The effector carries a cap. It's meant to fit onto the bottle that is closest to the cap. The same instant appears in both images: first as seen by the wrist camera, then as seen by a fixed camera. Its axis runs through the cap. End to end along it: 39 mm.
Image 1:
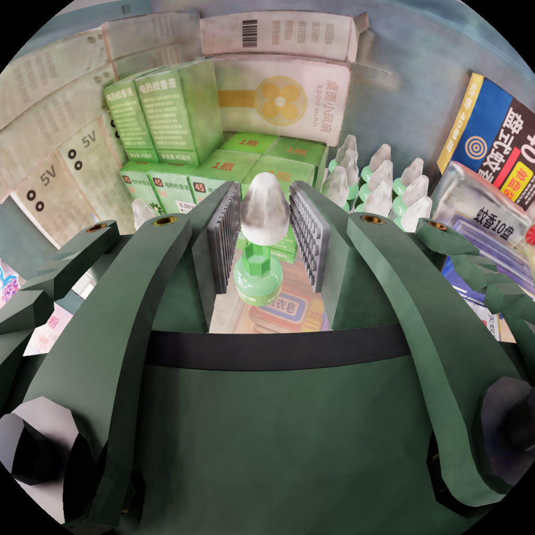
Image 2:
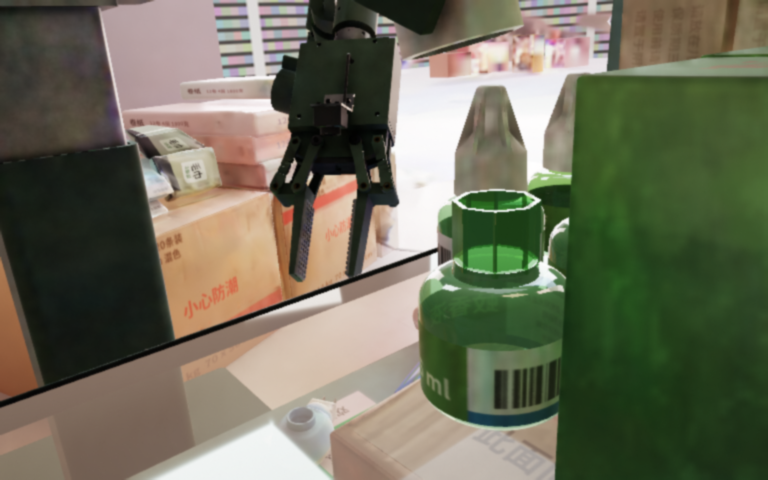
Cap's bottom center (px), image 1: x=264, y=224
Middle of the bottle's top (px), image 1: x=256, y=253
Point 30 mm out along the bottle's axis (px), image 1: x=253, y=224
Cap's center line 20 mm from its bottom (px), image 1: x=265, y=204
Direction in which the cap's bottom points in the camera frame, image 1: [-0.02, 0.32, 0.95]
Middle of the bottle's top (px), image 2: x=495, y=200
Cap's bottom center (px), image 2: x=462, y=45
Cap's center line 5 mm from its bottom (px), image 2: x=456, y=21
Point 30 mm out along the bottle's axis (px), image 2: x=497, y=72
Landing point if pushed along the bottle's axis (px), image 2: x=463, y=205
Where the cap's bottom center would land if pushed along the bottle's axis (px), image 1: x=265, y=259

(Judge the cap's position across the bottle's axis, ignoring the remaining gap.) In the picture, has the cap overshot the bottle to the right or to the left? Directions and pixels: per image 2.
It has overshot to the left.

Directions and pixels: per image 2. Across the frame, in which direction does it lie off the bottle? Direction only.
left

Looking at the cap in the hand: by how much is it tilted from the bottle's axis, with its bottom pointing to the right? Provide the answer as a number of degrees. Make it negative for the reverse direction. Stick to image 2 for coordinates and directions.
12

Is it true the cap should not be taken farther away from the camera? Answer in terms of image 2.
No

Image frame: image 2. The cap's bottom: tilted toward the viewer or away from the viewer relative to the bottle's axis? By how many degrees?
3° toward

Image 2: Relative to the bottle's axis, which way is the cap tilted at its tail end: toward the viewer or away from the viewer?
Away

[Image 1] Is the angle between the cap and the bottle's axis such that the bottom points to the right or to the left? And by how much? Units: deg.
1° left

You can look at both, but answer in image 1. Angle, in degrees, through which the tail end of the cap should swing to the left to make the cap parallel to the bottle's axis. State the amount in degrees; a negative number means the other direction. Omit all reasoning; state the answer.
1
